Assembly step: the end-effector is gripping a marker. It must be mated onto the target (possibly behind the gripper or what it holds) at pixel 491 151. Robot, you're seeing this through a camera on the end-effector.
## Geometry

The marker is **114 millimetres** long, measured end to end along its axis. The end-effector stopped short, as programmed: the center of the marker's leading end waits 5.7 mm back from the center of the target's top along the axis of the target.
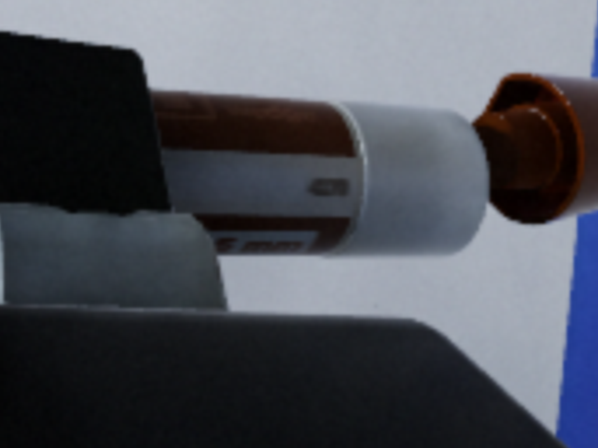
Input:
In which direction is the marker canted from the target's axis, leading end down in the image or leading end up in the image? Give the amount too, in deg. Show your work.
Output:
Leading end at [440, 181]
30 mm back along its center line: [214, 173]
If it were straight, that would be at [224, 202]
The difference has a component of 29.4 px up in the image
At about 9.42 px/mm, that's 29.4 / 9.42 = 3.1 mm
Its back end leans asin(3.1 / 30) = 6° that way, so its leading end points down in the image
Answer: 6° down
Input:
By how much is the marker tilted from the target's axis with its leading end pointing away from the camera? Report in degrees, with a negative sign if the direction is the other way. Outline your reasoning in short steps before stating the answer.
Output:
If it were straight, the marker would be seen about 48° from end-on
It's seen about 52° from end-on
Its back end leans 52 - 48 = 4° farther from the camera, so its leading end points closer to the camera
Answer: -4
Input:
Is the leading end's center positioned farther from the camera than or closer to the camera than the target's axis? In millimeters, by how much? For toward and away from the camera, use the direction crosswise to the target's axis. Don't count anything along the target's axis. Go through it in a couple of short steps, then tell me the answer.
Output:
Leading end at [440, 181], target at [491, 151]
Gap along the axis ≈ 5.7 mm
Pushed straight on, it lands at [476, 178]
Its miss has a component of 18.1 px farther from the camera
Scale that way ≈ 5.95 px/mm
Offset = 18.1 / 5.95 = 3.0 mm
Answer: 3.0 mm farther
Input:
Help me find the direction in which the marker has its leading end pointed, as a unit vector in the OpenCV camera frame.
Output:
[0.92, 0.08, 0.39]
